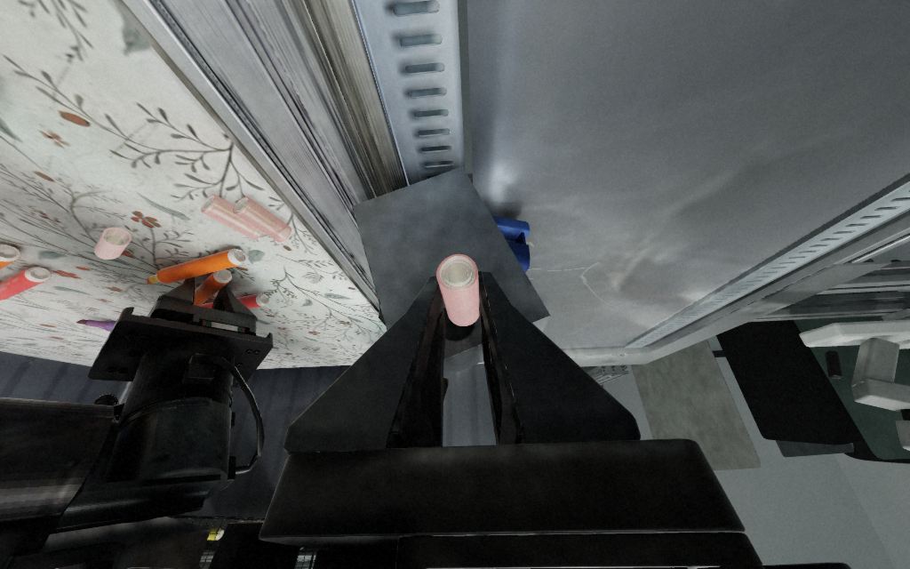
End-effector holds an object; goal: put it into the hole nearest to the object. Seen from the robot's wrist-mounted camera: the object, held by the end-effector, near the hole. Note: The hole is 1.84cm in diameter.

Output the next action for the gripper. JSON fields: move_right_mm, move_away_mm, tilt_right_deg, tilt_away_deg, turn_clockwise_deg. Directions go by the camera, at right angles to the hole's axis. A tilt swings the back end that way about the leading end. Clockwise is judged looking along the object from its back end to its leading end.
{"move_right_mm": -4.9, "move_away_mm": -1.9, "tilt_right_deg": -1, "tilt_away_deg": -1, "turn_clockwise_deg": 0}

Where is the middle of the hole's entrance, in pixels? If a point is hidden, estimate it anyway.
(455, 321)

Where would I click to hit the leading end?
(463, 310)

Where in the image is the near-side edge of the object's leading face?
(467, 325)

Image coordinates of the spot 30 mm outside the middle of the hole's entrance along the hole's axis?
(447, 295)

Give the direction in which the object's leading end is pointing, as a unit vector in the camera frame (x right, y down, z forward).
[0.09, 0.48, 0.87]

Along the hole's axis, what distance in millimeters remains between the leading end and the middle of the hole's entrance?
6.0 mm

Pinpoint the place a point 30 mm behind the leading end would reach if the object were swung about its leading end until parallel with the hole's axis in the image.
(457, 280)

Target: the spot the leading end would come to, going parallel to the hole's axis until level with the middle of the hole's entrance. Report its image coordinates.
(464, 315)
